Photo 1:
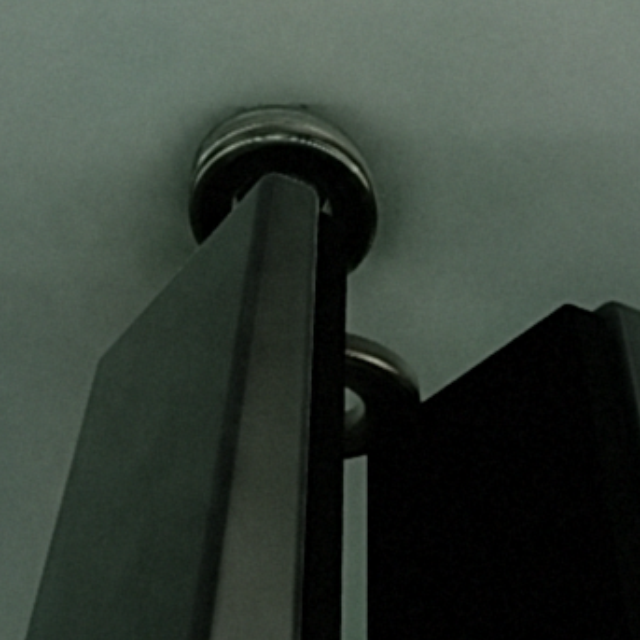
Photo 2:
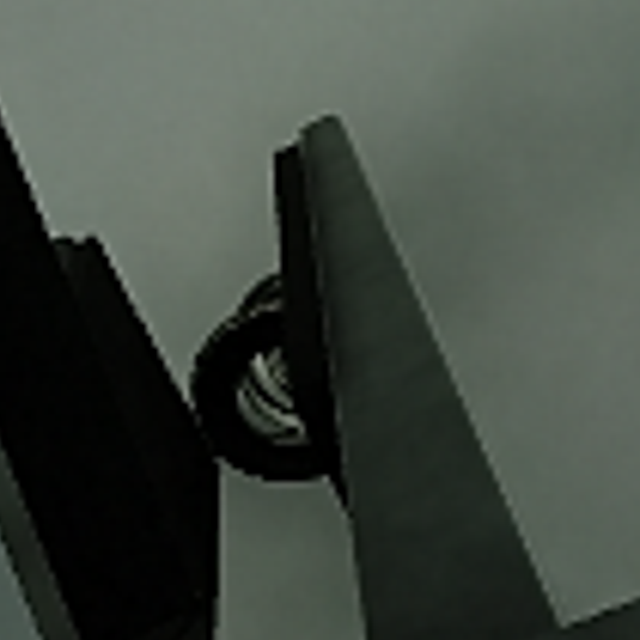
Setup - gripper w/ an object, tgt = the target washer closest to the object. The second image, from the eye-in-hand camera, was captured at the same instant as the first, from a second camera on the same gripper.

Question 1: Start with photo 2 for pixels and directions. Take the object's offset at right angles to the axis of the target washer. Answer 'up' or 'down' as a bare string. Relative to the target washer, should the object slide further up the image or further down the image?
down
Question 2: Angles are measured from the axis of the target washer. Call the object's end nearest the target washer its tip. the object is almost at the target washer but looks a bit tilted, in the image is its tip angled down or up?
its tip is angled up.
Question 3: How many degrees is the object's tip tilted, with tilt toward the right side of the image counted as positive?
-19°
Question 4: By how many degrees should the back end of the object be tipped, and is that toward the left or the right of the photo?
19°, toward the left.
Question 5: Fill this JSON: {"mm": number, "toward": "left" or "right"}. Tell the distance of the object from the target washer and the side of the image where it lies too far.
{"mm": 4, "toward": "right"}
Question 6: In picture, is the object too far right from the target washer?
Yes
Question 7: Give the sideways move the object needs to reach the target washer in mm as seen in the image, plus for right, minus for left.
-4 mm
